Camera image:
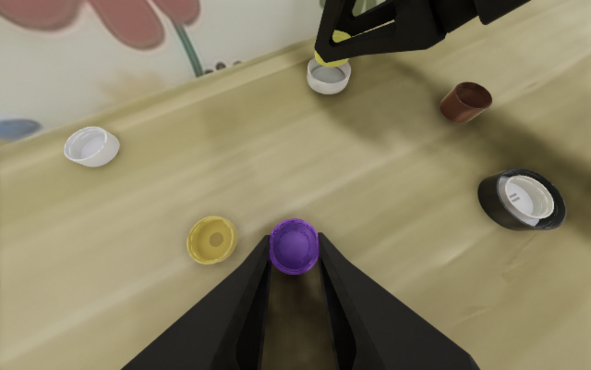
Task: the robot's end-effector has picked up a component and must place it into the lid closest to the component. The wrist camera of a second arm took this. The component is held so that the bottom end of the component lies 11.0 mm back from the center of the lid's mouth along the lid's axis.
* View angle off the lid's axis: 54°
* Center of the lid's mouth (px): (329, 68)
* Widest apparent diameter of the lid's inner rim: 41 px
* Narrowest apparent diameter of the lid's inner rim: 29 px
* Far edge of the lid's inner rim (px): (332, 54)
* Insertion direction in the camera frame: [0.00, 0.33, 0.94]
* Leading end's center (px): (332, 55)
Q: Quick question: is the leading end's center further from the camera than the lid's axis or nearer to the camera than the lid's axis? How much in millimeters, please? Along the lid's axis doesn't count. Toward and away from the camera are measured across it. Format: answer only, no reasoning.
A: 0 mm
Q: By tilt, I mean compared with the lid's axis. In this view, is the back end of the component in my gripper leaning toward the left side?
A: Yes
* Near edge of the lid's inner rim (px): (326, 83)
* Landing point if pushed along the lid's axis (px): (329, 68)
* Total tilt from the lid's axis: 4°
